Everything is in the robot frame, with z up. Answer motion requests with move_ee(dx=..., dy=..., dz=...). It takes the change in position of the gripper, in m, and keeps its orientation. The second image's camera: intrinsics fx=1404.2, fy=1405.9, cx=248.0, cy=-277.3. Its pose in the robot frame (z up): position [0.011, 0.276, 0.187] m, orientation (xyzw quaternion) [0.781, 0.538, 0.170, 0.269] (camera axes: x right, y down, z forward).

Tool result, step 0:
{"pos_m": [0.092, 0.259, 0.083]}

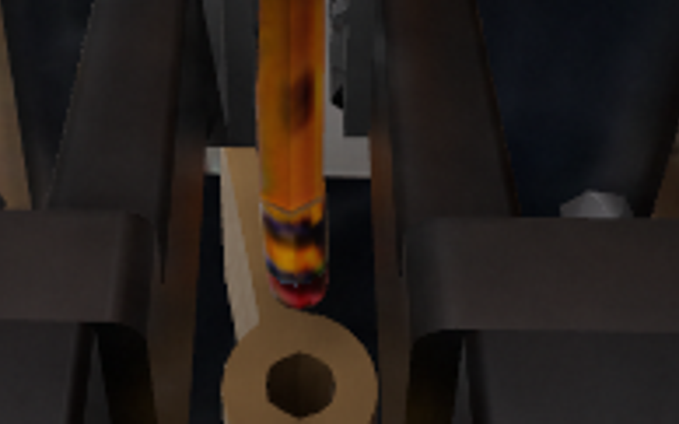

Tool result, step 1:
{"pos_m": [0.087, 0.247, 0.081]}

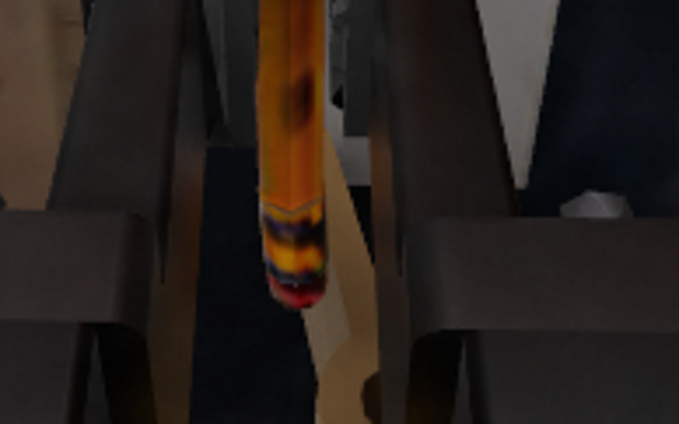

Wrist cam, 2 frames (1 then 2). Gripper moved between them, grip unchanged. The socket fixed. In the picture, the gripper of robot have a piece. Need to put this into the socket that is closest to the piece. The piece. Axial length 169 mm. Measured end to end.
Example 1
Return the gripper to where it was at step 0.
move_ee(dx=0.005, dy=0.012, dz=0.002)
